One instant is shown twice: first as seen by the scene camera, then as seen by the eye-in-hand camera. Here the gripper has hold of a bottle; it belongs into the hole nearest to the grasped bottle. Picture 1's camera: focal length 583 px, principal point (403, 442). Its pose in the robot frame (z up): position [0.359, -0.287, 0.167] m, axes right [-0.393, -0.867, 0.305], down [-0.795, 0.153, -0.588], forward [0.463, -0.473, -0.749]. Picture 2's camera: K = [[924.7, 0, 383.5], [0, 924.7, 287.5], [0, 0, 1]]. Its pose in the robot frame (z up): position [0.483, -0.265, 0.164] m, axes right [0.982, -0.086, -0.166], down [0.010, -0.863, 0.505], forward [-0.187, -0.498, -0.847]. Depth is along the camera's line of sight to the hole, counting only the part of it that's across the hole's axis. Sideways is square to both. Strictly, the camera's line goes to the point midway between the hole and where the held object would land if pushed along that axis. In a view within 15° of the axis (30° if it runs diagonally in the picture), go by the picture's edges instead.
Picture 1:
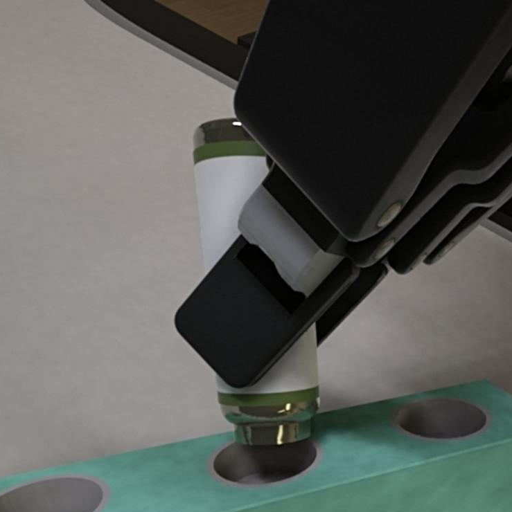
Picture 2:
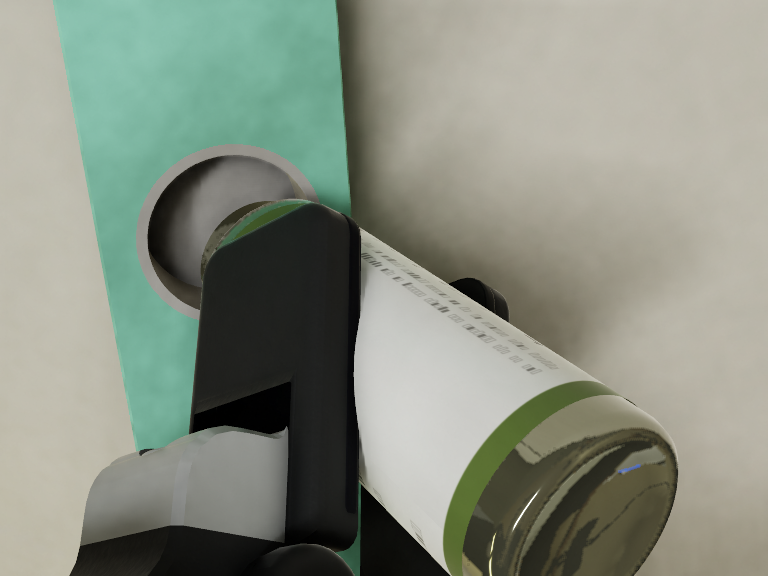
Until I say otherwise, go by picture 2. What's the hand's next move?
Tilt the bottle's tail end 11.1° left and 11.1° closer to the camera, pivoting on its leading end. Move the bottle 1.5 mm left and 3.8 mm closer to the camera. Then guide it straight in.
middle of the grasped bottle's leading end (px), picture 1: (272, 436)
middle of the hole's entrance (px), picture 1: (265, 457)
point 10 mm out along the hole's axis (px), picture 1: (260, 420)
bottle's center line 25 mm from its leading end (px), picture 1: (264, 333)
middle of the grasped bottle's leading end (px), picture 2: (258, 260)
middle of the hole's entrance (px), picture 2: (233, 237)
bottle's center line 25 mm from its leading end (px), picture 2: (348, 333)
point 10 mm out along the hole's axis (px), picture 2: (246, 259)
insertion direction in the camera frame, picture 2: [-0.32, -0.36, 0.88]
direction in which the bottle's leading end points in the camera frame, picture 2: [-0.55, -0.39, 0.74]
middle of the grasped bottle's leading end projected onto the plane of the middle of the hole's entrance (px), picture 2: (253, 252)
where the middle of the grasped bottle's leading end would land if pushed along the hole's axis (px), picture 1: (274, 449)
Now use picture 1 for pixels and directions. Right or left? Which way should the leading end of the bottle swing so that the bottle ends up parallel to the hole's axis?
right
